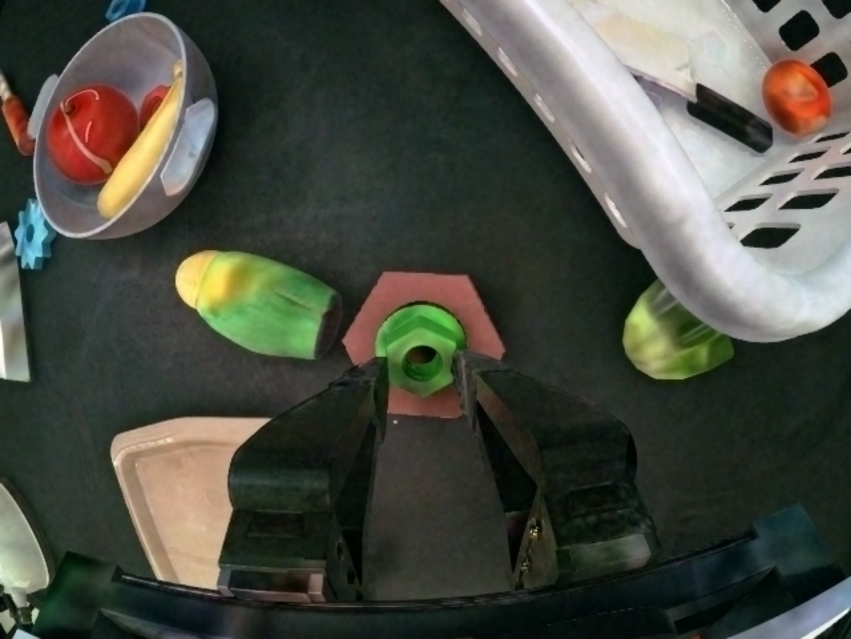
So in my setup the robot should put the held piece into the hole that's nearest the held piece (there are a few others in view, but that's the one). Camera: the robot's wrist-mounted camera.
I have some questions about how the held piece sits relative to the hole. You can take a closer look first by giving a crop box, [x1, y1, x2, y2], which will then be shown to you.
[320, 250, 510, 440]
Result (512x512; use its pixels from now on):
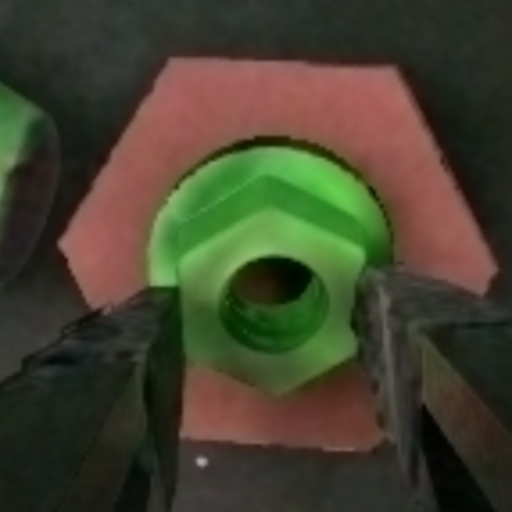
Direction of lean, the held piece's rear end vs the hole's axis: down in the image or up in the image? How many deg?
14.8 degrees down
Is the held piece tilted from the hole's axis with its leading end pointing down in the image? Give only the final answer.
no
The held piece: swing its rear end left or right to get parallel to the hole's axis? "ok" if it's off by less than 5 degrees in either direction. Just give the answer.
left
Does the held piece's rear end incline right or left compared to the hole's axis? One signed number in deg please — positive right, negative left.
+8.8
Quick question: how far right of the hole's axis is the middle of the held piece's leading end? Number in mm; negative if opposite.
0
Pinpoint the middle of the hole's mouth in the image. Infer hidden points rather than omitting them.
(272, 258)
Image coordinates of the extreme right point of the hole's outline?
(394, 260)
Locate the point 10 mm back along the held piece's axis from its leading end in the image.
(272, 294)
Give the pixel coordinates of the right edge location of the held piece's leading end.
(393, 257)
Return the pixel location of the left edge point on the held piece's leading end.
(147, 268)
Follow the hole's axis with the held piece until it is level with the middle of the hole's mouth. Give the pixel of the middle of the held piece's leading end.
(276, 257)
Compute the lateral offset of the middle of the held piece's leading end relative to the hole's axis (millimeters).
1
